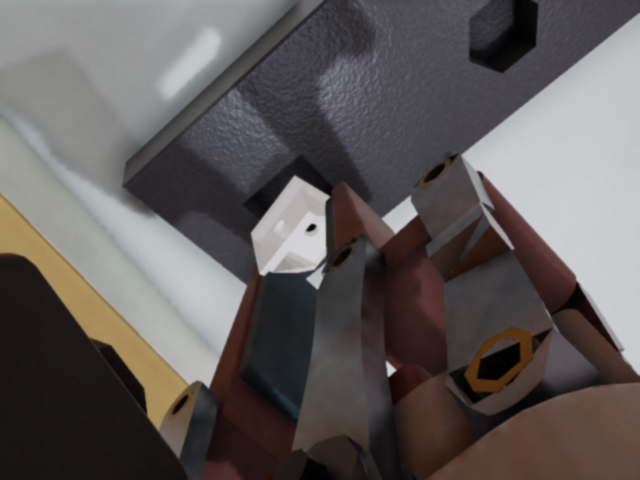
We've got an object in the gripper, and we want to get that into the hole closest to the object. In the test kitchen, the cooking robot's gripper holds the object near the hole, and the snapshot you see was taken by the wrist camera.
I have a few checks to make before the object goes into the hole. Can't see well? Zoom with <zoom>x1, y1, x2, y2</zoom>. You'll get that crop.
<zoom>180, 150, 410, 380</zoom>
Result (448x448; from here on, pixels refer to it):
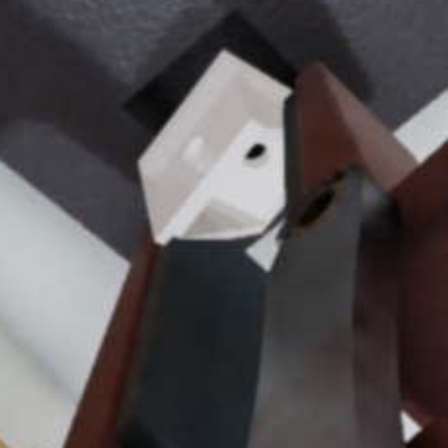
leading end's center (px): (241, 141)
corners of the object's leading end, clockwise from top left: (223, 49), (342, 120), (257, 223), (137, 162)
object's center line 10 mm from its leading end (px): (254, 178)
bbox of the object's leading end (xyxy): [137, 49, 342, 223]
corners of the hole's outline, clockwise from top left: (121, 105), (235, 7), (331, 107), (222, 196)
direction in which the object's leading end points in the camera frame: [-0.21, -0.53, 0.82]
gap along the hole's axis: 4.5 mm
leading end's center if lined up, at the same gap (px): (234, 121)
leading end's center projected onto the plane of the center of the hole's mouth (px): (235, 125)
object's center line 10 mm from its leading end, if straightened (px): (254, 177)

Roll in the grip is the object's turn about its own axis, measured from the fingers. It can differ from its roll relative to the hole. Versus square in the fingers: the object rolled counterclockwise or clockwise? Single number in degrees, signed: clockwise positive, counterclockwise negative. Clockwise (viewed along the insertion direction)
-9

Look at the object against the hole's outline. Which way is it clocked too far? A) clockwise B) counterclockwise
B

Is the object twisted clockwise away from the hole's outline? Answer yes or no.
No

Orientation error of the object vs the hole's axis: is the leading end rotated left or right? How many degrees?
0°

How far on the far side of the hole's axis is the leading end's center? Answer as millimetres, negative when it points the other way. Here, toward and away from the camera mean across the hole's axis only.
3.5

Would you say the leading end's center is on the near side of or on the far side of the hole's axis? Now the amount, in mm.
3.5 mm to the far side

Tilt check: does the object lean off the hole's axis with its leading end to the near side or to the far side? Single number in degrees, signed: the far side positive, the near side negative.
0
